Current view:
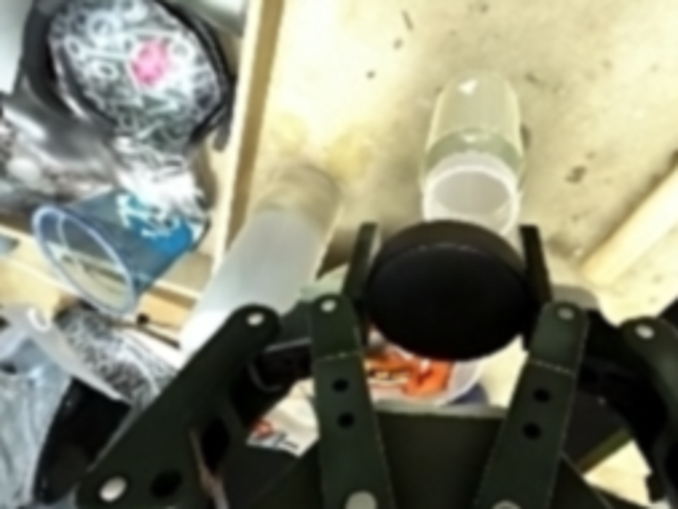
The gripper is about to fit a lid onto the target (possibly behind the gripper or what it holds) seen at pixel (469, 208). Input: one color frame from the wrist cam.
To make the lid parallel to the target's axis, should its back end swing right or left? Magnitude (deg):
left, 1 degree
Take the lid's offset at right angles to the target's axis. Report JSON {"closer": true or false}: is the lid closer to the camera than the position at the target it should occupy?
{"closer": true}
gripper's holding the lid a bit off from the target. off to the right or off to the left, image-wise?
to the left
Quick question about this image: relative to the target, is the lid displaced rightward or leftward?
It's displaced leftward.
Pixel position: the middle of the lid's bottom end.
[447, 284]
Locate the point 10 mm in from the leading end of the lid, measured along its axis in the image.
[445, 306]
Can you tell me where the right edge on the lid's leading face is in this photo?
[527, 290]
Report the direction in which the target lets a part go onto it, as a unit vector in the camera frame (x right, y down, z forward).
[0.12, -0.64, 0.76]
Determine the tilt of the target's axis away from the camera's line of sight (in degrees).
33 degrees
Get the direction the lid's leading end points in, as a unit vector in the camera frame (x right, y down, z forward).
[0.11, -0.63, 0.77]
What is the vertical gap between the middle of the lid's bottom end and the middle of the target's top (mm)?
60.4 mm
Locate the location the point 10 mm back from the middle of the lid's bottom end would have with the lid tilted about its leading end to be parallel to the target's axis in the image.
[445, 306]
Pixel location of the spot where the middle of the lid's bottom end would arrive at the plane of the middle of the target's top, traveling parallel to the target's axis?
[458, 185]
